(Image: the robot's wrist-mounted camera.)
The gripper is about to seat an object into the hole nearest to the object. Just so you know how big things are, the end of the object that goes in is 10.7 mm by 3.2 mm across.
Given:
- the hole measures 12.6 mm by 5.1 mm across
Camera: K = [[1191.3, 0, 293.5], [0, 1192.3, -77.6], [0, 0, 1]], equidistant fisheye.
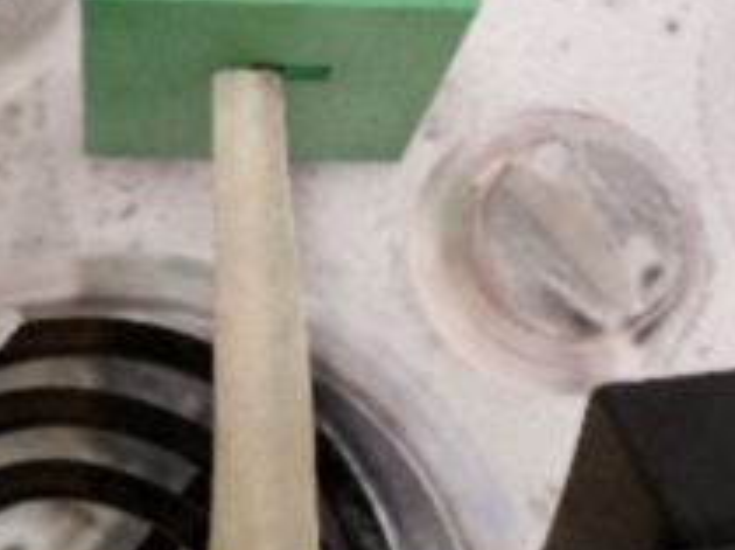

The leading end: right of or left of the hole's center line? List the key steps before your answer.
Leading end at (246, 75), hole at (289, 73)
Gap along the axis ≈ 0.5 mm
Pushed straight in, it lands at (246, 72)
Its miss has a component of 43.1 px left
Scale that way ≈ 6.53 px/mm
Offset = 43.1 / 6.53 = 6.6 mm
Answer: Left
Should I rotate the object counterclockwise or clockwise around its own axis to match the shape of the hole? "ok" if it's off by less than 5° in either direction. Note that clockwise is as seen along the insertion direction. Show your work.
Across its leading end, its midline runs from (213, 76) to (280, 73)
Matched to the hole, that would run from (213, 73) to (279, 76)
So it's rolled about 10° counterclockwise
Answer: Clockwise
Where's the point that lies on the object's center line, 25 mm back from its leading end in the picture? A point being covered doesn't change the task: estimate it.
(249, 227)
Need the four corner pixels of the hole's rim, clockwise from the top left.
(250, 63), (332, 66), (327, 82), (246, 80)
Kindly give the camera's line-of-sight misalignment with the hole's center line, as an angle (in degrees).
61
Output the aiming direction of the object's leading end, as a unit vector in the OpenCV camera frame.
[-0.04, -0.80, 0.60]
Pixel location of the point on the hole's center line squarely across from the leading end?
(289, 75)
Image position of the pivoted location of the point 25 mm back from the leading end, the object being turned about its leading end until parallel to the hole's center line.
(252, 227)
